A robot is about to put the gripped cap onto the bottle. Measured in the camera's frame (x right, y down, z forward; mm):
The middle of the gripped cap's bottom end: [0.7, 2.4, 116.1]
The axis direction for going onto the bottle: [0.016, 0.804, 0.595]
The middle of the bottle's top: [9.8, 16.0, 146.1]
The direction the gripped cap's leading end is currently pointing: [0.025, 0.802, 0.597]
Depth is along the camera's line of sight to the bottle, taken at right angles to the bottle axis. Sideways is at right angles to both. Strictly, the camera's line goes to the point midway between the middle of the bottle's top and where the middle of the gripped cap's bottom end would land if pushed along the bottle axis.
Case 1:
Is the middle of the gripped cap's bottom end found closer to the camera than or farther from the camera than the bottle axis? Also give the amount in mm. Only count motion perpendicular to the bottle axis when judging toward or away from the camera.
16.4 mm closer

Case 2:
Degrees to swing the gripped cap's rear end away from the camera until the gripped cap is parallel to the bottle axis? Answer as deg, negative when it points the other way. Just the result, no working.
0

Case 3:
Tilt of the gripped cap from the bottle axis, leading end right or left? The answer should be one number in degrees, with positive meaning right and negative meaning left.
0

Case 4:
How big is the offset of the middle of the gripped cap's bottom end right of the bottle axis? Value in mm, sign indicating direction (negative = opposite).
-8.1
